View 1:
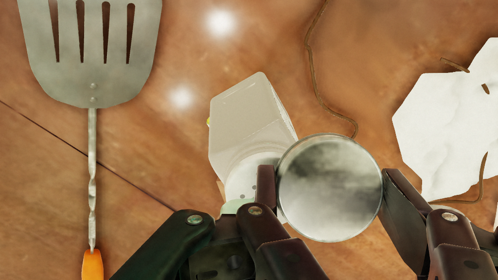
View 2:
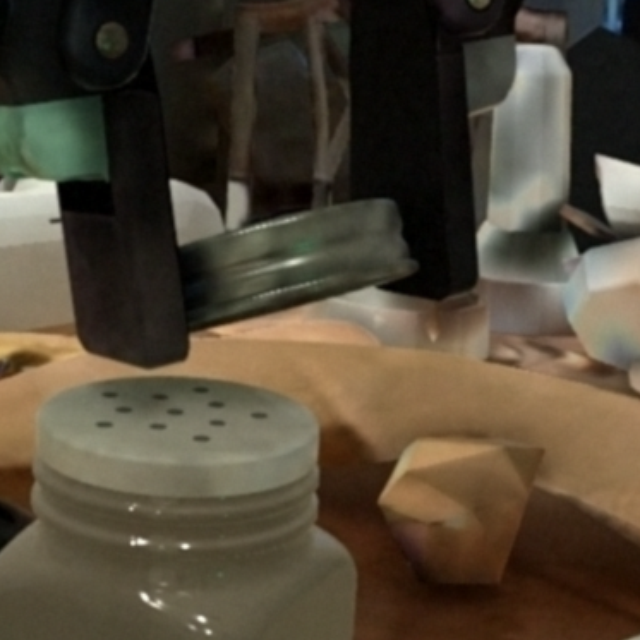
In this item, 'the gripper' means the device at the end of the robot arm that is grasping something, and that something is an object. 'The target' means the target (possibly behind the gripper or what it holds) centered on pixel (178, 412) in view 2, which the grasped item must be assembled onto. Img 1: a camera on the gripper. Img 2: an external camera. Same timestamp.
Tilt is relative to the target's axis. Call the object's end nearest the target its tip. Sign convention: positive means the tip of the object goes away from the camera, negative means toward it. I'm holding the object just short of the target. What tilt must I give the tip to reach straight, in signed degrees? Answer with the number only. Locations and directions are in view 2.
16

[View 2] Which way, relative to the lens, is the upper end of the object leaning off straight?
Away from the lens

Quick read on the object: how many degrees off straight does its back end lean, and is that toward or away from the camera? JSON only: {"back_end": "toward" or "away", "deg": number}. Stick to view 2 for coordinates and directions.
{"back_end": "away", "deg": 16}

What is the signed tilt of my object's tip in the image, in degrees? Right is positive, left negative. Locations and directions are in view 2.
17°

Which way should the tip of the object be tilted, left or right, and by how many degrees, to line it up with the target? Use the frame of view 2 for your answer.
Left, 17 degrees

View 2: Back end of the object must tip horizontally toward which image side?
Right

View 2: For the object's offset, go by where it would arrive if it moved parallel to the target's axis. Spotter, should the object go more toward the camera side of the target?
Yes

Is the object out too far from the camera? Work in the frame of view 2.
Yes

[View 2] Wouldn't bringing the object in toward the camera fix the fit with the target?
Yes

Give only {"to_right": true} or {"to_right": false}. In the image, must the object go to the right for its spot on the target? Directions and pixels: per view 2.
{"to_right": false}

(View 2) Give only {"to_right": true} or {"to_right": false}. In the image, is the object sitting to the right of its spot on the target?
{"to_right": true}

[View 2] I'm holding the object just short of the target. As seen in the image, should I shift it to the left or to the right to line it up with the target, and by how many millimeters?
To the left, 13.0 mm
